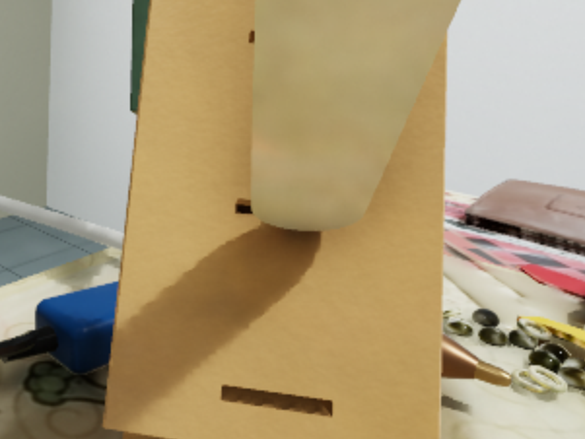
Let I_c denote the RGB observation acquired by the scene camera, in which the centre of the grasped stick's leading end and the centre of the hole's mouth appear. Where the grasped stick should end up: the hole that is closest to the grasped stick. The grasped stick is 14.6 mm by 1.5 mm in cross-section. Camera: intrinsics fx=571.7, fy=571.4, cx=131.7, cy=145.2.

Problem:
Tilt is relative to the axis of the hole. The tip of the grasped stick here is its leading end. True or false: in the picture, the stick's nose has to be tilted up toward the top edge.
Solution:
True

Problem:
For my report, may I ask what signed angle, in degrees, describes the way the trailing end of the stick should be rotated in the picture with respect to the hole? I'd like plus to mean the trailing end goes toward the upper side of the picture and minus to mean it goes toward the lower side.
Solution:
-19°

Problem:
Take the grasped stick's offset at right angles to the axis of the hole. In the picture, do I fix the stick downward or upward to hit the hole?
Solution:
Fix it upward in the picture.

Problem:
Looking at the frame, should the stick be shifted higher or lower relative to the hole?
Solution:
Higher

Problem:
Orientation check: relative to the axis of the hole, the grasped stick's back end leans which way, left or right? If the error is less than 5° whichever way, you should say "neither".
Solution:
neither

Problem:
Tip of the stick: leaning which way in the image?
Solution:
Right

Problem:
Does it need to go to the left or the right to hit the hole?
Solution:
left

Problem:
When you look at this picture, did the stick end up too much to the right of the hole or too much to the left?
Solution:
right

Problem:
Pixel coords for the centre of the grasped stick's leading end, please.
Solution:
(302, 225)

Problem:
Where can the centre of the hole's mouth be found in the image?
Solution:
(288, 210)

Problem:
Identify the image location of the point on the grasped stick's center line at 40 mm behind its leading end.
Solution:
(339, 55)

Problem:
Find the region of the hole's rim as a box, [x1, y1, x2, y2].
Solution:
[235, 198, 342, 223]

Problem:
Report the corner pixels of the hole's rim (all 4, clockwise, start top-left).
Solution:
(236, 198), (342, 208), (341, 223), (235, 212)

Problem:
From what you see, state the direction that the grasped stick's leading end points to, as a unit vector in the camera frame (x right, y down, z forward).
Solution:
[0.18, 0.49, 0.86]

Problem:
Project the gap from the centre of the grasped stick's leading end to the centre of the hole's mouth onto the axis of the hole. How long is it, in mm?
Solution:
Unclear from nearly end-on: about 0 to 3 mm. A side view would settle it.

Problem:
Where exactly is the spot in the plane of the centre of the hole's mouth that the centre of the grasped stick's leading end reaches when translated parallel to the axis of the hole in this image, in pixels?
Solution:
(302, 225)

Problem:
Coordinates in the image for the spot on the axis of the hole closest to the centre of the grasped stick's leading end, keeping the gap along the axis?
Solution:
(288, 210)

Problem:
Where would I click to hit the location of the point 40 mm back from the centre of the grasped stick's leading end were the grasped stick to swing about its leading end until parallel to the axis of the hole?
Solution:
(383, 204)
